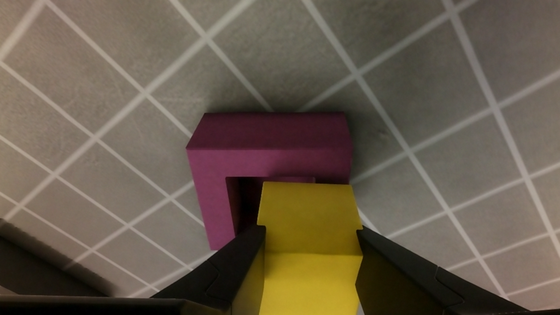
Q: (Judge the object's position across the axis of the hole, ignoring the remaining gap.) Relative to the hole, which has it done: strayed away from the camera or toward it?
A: toward
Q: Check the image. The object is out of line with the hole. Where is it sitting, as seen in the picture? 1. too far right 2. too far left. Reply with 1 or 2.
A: 1
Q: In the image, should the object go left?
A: Yes
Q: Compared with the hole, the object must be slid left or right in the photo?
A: Left
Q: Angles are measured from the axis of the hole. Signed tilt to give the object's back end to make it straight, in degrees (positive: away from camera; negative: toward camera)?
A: +3.8°
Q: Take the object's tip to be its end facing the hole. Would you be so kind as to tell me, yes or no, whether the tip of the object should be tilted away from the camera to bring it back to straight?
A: No
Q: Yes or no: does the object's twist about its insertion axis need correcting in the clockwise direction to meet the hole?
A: No
